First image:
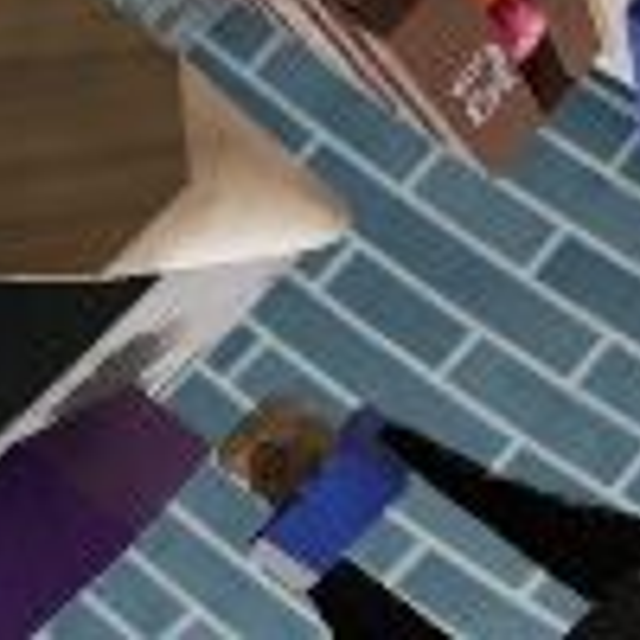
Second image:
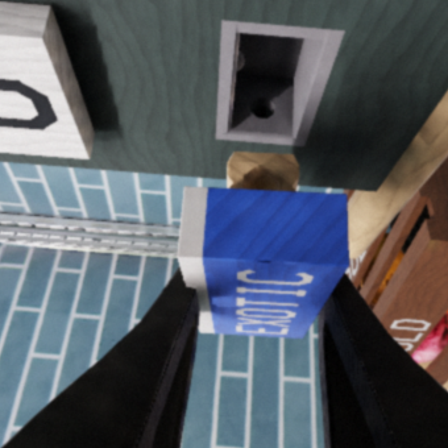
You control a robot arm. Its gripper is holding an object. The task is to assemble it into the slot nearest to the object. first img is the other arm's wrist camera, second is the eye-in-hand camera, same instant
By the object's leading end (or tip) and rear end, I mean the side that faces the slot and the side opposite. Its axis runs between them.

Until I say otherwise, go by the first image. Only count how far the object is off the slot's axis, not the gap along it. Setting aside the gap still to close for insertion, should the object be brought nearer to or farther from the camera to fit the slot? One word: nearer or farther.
nearer
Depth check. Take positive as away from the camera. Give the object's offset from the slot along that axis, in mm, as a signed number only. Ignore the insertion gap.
+17.8
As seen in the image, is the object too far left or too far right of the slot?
Too far right
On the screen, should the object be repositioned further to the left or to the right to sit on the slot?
It should be repositioned further to the left.
